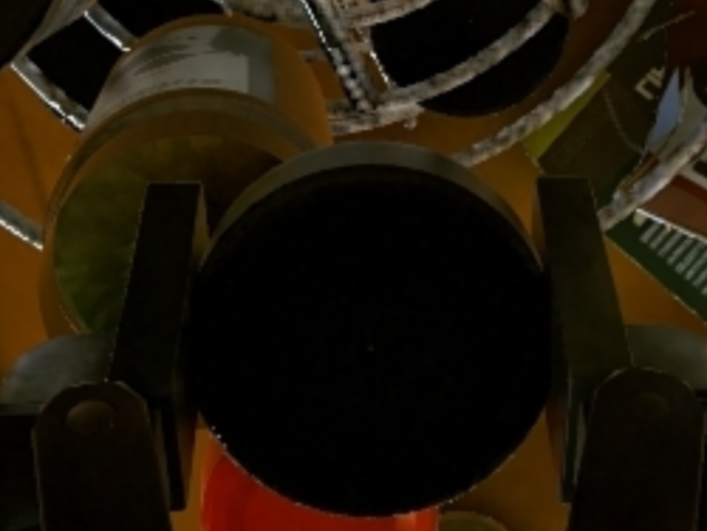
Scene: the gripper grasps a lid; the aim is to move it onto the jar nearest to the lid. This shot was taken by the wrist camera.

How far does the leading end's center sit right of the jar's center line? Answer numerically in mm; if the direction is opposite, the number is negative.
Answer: 22.4
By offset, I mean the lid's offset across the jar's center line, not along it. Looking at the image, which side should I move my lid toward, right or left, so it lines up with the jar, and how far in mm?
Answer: Left, 22.4 mm
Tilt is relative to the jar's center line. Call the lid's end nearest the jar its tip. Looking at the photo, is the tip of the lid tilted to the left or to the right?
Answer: To the right.
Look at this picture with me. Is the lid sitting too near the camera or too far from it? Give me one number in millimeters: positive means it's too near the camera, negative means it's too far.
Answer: -3.2 mm
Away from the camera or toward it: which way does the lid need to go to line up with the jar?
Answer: toward
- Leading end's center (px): (370, 309)
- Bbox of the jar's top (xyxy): [63, 123, 331, 377]
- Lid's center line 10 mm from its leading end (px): (371, 339)
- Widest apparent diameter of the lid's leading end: 351 px
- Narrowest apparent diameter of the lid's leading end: 331 px
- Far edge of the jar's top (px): (206, 380)
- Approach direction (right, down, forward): [-0.09, -0.18, 0.98]
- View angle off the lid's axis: 21°
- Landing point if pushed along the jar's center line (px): (361, 264)
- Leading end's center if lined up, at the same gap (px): (193, 298)
